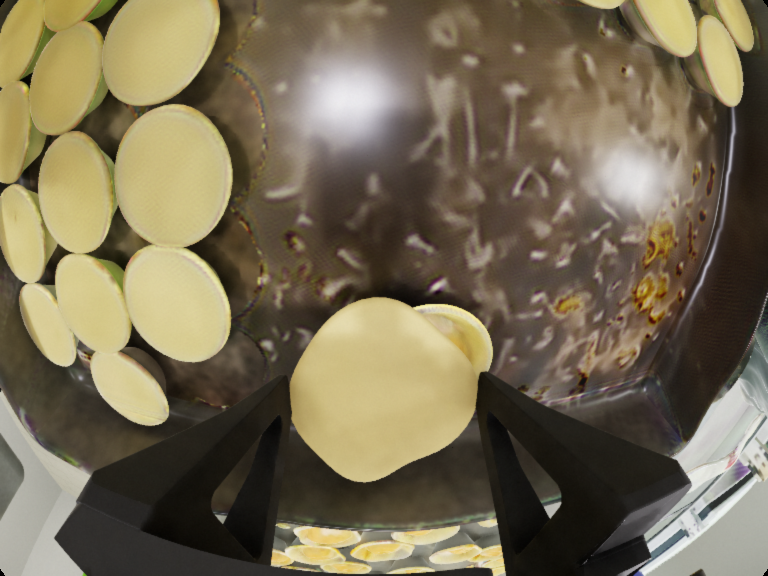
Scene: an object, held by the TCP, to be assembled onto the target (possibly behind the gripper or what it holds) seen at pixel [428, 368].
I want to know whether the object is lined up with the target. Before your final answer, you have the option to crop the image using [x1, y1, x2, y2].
[200, 180, 540, 520]
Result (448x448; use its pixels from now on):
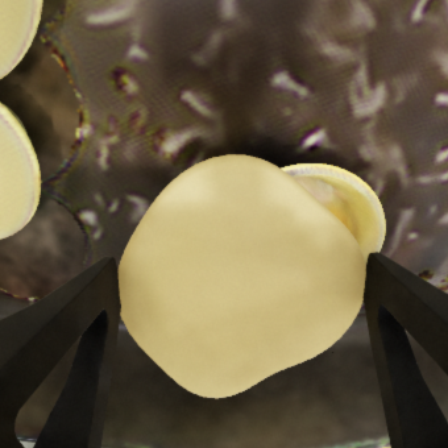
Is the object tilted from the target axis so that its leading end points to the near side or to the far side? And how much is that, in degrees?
Far side, 11°
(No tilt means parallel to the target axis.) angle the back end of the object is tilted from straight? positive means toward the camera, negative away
+11°
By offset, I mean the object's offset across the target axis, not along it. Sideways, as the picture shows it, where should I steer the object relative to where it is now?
Further right
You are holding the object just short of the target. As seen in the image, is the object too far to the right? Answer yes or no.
No
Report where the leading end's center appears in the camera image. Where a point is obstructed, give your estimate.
[243, 276]
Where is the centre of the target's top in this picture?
[300, 248]
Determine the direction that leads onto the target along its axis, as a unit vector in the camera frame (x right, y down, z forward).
[-0.07, -0.42, 0.91]
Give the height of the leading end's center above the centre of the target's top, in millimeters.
10.4 mm
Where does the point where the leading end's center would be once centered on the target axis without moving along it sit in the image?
[307, 271]
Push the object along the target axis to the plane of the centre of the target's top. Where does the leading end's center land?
[240, 252]
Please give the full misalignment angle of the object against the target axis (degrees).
11°
